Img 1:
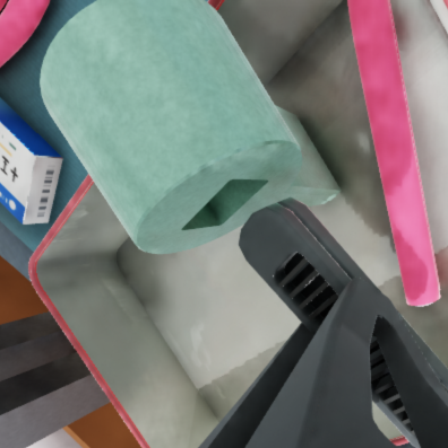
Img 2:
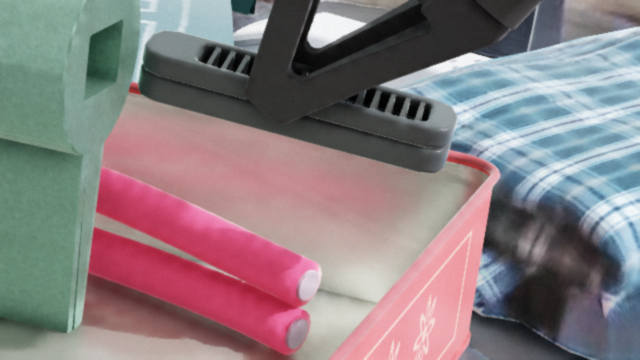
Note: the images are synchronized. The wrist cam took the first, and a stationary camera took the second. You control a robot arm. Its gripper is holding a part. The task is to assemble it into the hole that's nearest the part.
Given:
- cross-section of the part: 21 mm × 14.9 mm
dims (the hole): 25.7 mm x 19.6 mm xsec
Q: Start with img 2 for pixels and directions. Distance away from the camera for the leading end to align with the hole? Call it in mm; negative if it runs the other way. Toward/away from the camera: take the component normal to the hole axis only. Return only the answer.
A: -8
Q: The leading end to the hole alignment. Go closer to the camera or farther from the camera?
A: Closer
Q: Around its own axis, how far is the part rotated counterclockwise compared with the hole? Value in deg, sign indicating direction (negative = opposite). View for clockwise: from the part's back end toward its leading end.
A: 8
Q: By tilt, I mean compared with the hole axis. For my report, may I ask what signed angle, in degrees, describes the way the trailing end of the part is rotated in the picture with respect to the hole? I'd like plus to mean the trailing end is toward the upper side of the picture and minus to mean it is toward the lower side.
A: -3°
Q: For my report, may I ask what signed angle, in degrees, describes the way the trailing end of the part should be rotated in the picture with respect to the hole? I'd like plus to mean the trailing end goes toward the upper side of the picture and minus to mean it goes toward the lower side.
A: +3°
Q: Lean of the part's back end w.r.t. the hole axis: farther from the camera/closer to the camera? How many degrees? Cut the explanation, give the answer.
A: 9° farther
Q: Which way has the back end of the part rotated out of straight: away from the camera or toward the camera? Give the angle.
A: Away from the camera, 9°
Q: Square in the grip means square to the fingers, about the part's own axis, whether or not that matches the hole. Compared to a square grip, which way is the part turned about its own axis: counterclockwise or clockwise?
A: Counterclockwise
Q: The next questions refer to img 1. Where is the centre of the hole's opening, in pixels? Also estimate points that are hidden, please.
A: (225, 205)
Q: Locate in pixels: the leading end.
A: (260, 215)
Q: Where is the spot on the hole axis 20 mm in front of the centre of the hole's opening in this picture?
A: (260, 259)
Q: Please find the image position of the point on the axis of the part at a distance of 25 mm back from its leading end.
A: (314, 277)
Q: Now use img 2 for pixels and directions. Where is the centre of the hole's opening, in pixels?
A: (103, 59)
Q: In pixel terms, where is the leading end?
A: (144, 60)
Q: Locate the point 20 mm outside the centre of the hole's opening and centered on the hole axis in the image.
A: (167, 72)
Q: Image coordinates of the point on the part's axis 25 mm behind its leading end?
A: (225, 81)
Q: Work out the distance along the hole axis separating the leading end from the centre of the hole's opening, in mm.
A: 9
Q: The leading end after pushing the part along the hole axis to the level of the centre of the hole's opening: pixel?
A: (114, 53)
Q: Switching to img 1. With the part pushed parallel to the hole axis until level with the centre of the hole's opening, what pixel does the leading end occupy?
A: (243, 188)
